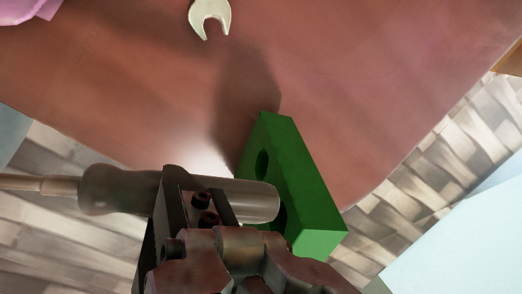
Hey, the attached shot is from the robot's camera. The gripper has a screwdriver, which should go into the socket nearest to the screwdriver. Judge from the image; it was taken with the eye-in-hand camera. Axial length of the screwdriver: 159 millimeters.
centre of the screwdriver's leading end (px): [274, 203]
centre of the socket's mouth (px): [277, 218]
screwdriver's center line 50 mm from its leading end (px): [173, 195]
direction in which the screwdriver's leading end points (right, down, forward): [0.87, 0.16, 0.46]
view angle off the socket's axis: 64 degrees
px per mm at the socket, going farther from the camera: 0.8
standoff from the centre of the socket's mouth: 7.9 mm
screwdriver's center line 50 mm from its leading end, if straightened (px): [171, 195]
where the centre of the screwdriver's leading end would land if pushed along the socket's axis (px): [287, 205]
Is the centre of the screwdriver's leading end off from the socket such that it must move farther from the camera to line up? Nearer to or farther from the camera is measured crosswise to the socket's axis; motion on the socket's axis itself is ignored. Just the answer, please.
yes
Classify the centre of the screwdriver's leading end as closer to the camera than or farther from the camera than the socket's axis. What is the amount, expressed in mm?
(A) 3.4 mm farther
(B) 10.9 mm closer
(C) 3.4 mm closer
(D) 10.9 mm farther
B
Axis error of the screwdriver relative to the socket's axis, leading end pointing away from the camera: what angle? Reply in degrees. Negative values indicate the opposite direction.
6
